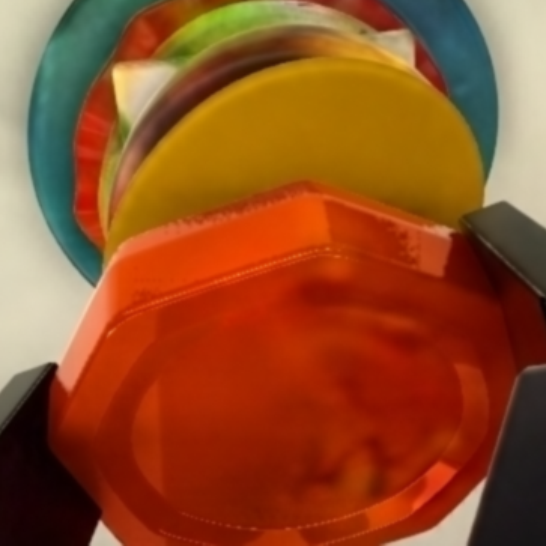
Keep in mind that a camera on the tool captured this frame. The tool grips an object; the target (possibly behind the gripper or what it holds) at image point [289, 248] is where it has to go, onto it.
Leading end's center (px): (282, 357)
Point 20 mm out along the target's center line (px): (306, 318)
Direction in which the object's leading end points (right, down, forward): [-0.10, -0.56, 0.82]
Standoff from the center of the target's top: 21.0 mm
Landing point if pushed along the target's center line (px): (268, 280)
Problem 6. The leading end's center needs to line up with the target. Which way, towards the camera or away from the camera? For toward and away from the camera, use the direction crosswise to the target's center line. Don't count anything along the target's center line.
Towards
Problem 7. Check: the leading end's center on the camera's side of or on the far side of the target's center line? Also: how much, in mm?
Far side, 5.4 mm
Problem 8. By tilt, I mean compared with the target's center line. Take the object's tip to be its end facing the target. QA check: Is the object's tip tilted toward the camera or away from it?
The tip is tilted 8.4° toward the camera.
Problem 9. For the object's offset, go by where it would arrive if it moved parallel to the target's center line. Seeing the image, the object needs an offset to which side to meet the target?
The right
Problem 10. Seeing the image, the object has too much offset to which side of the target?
The left
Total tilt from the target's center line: 8.4°
